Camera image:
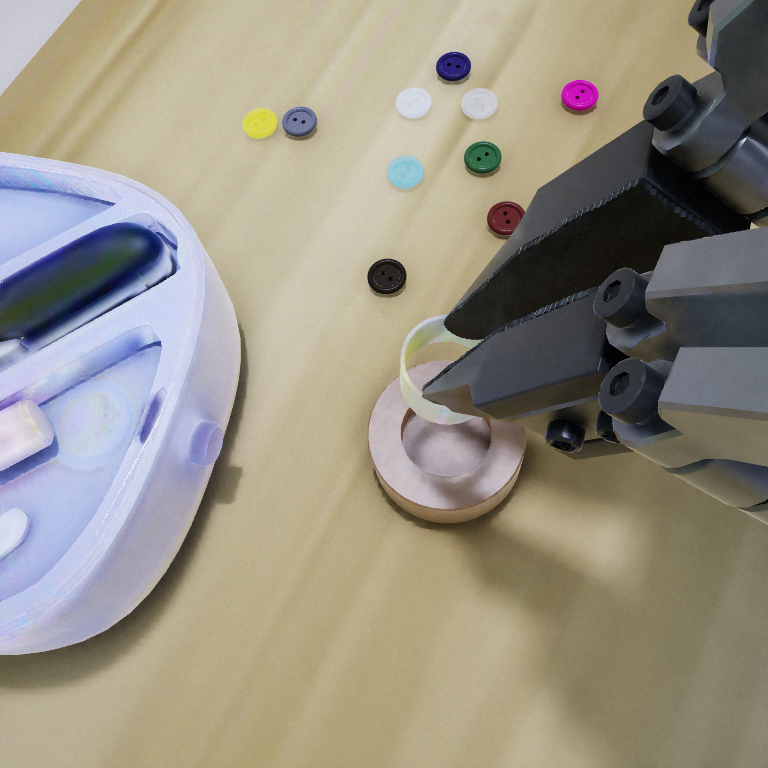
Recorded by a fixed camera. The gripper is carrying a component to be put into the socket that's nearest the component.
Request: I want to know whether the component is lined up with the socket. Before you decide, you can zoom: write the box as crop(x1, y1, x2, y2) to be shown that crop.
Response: crop(350, 250, 590, 490)
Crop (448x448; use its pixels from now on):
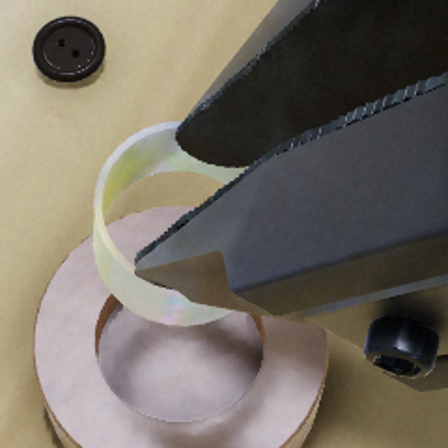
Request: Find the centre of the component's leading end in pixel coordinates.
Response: (180, 243)
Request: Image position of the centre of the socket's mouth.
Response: (179, 339)
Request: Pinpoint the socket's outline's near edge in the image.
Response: (183, 422)
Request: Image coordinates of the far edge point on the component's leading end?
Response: (176, 164)
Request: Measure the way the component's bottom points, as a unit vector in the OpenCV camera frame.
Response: [0.01, 0.38, 0.93]
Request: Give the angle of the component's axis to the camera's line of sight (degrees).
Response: 23°
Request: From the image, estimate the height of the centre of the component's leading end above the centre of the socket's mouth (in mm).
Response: 28.9 mm
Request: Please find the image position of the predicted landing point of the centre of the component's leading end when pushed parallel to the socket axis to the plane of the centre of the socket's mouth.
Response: (184, 327)
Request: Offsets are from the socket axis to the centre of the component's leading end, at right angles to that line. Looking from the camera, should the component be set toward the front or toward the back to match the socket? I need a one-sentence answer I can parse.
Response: It should be set toward the front.
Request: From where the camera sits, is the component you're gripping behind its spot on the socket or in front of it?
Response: Behind
